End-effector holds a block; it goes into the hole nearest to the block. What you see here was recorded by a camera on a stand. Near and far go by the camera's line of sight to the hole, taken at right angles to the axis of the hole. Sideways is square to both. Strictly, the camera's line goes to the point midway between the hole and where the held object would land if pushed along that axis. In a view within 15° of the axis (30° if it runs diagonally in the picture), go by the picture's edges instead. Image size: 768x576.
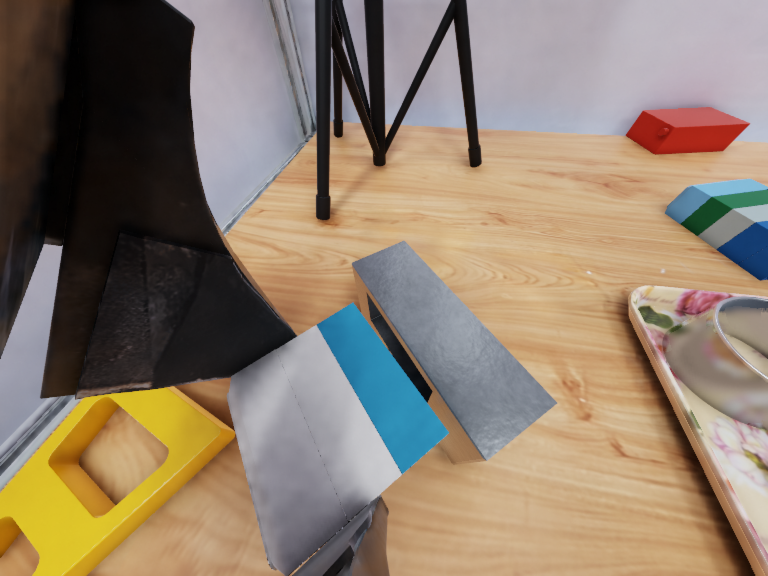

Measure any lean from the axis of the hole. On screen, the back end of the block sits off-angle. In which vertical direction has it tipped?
Down
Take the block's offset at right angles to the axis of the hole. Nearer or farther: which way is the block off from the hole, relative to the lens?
Nearer
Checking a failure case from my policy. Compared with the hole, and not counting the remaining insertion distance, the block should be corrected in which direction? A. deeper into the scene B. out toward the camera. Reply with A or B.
A
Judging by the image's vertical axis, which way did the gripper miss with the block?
Down
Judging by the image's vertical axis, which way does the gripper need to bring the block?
Up
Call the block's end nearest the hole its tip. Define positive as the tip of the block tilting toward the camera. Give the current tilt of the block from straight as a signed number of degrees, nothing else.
3
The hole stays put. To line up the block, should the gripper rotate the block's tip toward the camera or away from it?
Rotate the tip 3° away from the camera.
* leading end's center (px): (395, 368)
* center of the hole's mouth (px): (394, 347)
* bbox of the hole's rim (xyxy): [366, 291, 432, 407]
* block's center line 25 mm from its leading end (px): (347, 403)
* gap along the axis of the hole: 10.6 mm
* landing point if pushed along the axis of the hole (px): (414, 356)
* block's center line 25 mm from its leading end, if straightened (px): (344, 398)
